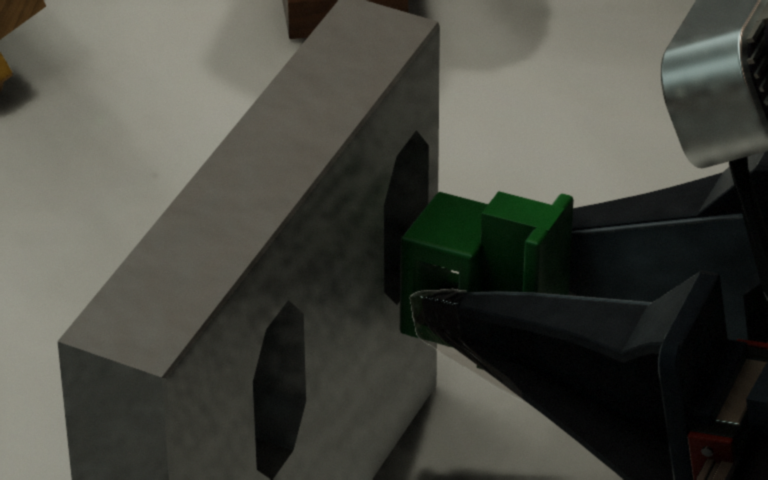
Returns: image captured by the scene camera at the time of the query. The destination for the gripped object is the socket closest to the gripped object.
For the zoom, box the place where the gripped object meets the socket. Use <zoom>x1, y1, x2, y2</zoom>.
<zoom>200, 0, 670, 470</zoom>
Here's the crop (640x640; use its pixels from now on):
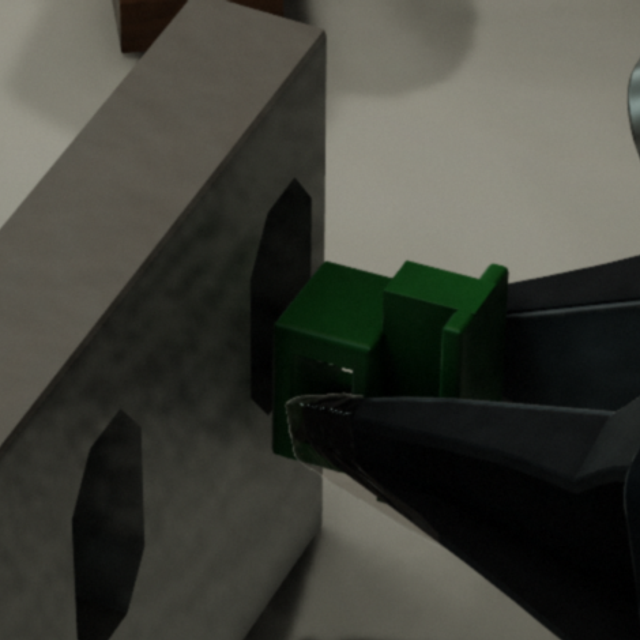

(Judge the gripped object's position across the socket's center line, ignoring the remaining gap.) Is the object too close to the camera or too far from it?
Too far

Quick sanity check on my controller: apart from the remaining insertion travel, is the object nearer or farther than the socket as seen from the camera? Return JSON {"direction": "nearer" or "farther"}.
{"direction": "farther"}

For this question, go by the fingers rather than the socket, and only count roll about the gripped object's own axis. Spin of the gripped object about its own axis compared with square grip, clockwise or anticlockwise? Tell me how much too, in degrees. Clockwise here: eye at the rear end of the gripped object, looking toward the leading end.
clockwise, 7 degrees

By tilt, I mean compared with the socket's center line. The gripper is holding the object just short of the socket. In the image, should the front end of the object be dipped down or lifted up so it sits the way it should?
up

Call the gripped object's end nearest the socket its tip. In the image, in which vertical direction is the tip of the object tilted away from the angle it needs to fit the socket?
Down
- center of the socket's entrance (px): [281, 298]
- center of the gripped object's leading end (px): [296, 356]
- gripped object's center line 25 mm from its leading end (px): [431, 393]
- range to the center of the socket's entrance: 71.5 cm
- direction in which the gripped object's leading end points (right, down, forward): [-0.91, -0.24, 0.33]
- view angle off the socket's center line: 71 degrees
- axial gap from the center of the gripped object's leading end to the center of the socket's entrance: 4.3 mm
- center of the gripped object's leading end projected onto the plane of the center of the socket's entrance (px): [273, 349]
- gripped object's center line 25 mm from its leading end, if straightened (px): [429, 399]
